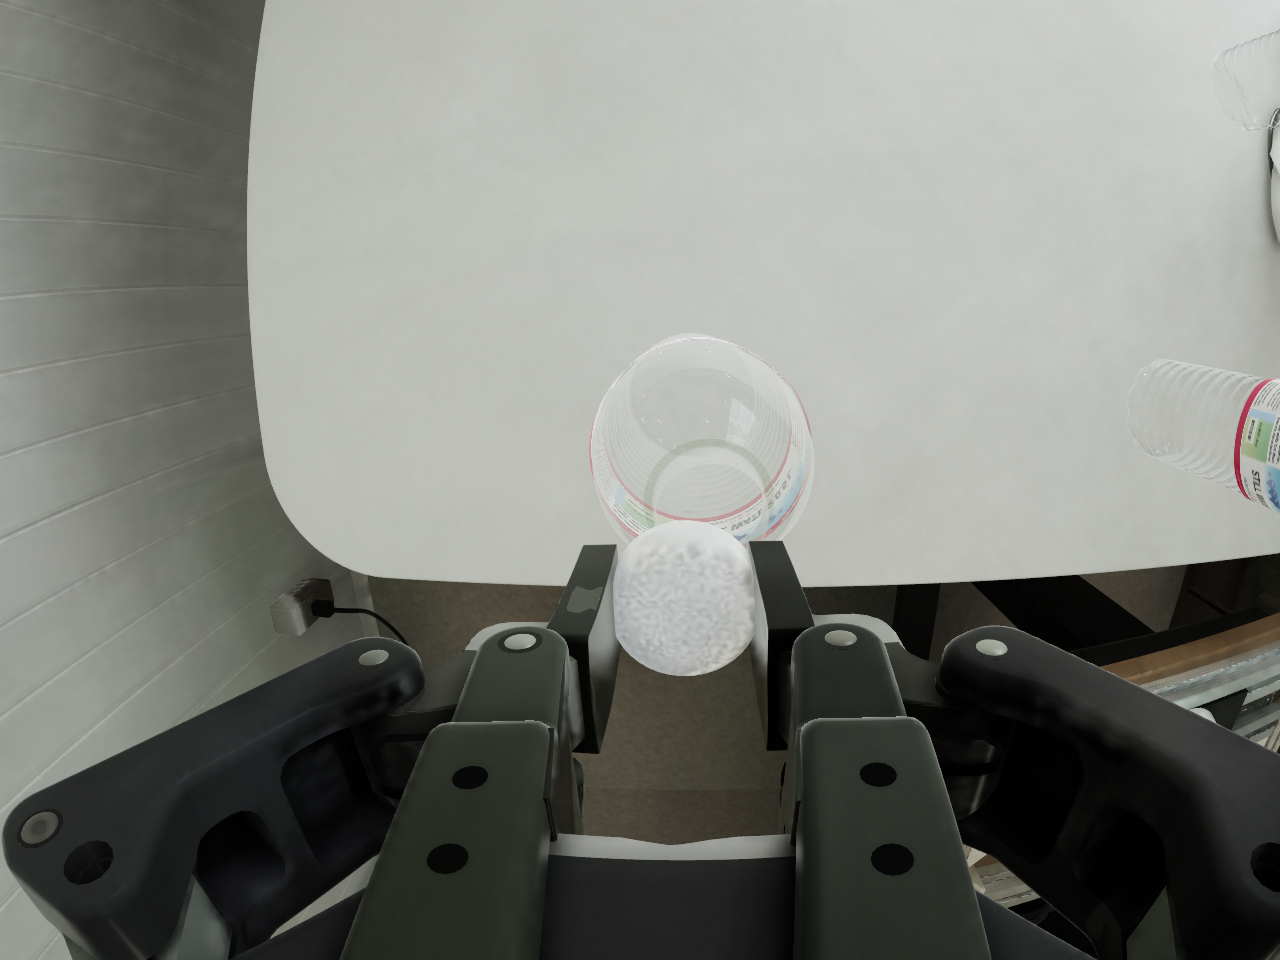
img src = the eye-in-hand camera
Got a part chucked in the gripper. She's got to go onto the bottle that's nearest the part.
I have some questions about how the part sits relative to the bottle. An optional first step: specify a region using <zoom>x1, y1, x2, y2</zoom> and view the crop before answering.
<zoom>460, 370, 810, 720</zoom>
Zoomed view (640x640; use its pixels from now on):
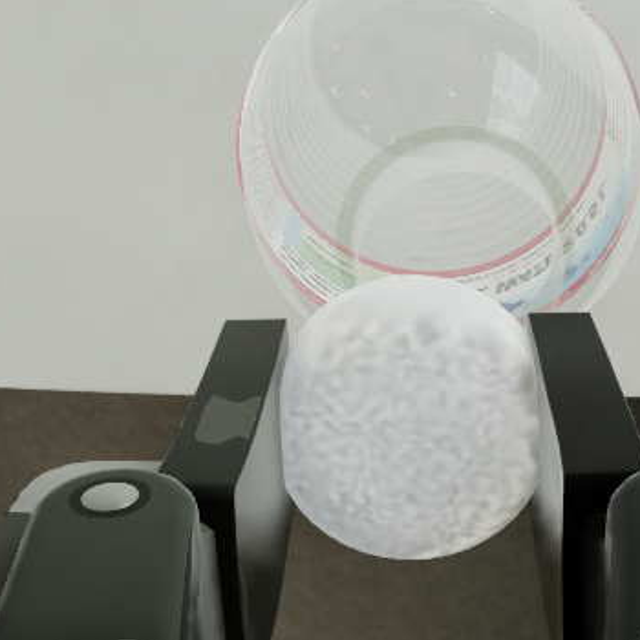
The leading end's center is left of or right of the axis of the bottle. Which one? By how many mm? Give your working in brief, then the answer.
Leading end at (412, 399), bottle at (460, 273)
Gap along the axis ≈ 3.5 mm
Pushed straight on, it lands at (411, 385)
Its miss has a component of 56.6 px left
Scale that way ≈ 9.26 px/mm
Offset = 56.6 / 9.26 = 6.1 mm
=> left, 6.1 mm
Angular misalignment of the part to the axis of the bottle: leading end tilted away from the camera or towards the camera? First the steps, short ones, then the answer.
If it were straight, the part would be seen about 26° from end-on
It's seen about 24° from end-on
Its tail end leans 26 - 24 = 2° towards the camera, so its leading end points away from the camera
=> away
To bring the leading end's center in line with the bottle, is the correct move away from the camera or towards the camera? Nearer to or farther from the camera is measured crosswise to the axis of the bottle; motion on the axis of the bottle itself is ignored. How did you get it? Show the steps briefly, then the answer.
Leading end at (412, 399), bottle at (460, 273)
Gap along the axis ≈ 3.5 mm
Pushed straight on, it lands at (411, 385)
Its miss has a component of 108.1 px away from the camera
Scale that way ≈ 8.57 px/mm
Offset = 108.1 / 8.57 = 12.6 mm
=> towards
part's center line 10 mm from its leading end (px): (410, 440)
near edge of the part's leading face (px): (401, 273)
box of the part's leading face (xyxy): [280, 273, 543, 513]
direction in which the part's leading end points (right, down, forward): [0.08, -0.24, 0.97]
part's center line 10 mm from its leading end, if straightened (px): (412, 442)
